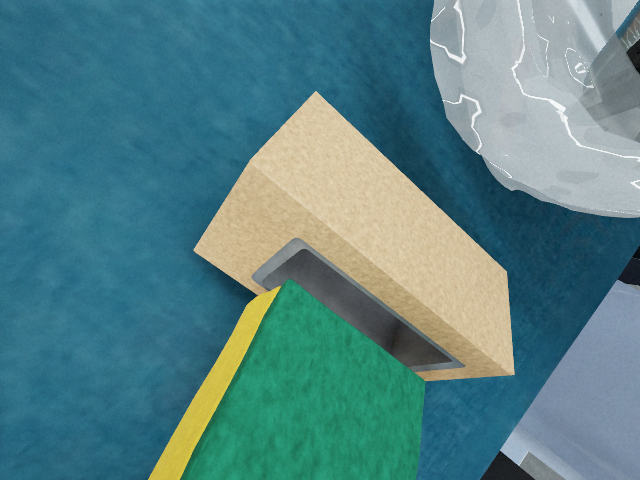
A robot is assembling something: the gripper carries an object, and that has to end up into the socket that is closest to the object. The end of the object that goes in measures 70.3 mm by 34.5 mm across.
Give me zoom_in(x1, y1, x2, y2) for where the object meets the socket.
zoom_in(220, 90, 610, 480)
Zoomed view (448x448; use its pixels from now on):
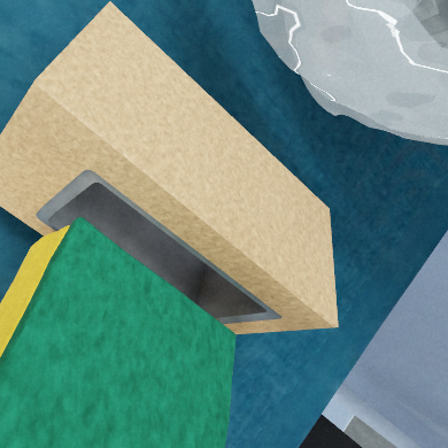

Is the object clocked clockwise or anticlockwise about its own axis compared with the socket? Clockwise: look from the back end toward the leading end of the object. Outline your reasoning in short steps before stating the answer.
Across its leading end, its midline runs from (54, 227) to (199, 332)
Matched to the socket, that would run from (52, 229) to (202, 332)
So it's rolled about 3° clockwise
=> clockwise

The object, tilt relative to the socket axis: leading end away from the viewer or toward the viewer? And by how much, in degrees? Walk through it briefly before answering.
If it were straight, the object would be seen about 66° from end-on
It's seen about 66° from end-on
Its back end leans 66 - 66 = 0°
=> 0 deg

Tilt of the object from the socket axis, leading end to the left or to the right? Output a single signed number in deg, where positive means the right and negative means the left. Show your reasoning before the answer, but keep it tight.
Leading end at (133, 284)
30 mm back along its center line: (102, 377)
If it were straight, that would be at (101, 377)
The difference has a component of 1.2 px to the right
At about 3.5 px/mm, that's 1.2 / 3.5 = 0.3 mm
Its back end leans asin(0.3 / 30) = 1° that way, so its leading end points to the left
=> -1

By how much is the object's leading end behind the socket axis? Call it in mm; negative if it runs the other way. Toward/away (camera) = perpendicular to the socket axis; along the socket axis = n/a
6.2

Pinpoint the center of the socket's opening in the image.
(152, 264)

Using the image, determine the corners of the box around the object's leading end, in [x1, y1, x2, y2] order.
[32, 212, 237, 334]

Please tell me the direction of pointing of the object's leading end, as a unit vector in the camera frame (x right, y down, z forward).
[0.33, -0.69, 0.64]

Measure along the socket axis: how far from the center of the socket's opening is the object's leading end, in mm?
6.5 mm

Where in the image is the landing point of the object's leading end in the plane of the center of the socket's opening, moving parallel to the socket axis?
(138, 268)
